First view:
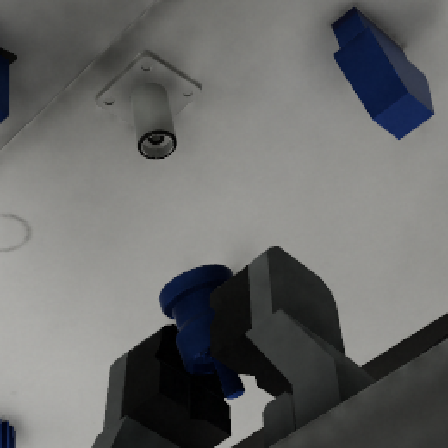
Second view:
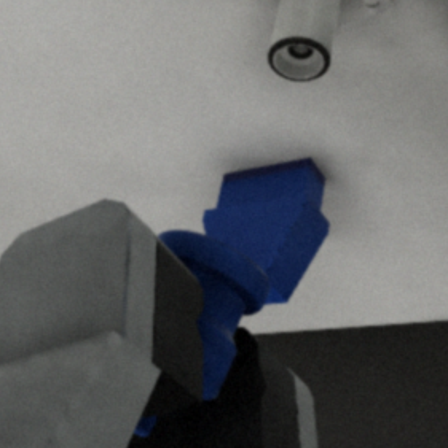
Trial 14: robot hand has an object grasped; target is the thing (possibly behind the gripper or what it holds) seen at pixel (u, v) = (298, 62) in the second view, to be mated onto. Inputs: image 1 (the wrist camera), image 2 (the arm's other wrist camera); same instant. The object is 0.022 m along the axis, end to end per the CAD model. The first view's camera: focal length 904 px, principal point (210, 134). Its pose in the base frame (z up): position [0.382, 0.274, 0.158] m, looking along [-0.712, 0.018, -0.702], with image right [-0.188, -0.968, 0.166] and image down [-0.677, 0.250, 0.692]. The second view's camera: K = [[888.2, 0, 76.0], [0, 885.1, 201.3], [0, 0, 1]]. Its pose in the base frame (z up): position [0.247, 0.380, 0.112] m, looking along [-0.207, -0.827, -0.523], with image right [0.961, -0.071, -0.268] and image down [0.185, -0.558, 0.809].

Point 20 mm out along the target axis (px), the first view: (170, 218)
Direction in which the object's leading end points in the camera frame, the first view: [-0.35, -0.77, 0.53]
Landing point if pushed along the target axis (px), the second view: (257, 64)
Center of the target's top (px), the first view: (157, 146)
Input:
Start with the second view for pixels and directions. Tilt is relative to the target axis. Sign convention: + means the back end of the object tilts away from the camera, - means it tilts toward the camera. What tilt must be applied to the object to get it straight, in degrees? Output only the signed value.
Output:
-9
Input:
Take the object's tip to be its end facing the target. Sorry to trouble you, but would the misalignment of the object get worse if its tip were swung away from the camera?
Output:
No
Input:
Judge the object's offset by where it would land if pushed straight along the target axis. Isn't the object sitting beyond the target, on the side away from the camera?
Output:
Yes
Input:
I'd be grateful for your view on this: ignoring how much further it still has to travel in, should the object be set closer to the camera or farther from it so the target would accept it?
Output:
closer
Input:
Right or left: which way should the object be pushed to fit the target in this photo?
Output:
It should be pushed to the right.
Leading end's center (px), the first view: (194, 284)
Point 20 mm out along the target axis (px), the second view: (276, 178)
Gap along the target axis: 3.26 cm
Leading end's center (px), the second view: (213, 261)
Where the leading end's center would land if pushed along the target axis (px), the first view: (171, 161)
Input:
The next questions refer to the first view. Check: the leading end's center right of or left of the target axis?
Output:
Right
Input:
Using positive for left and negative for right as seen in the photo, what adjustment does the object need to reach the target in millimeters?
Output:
+2.2 mm
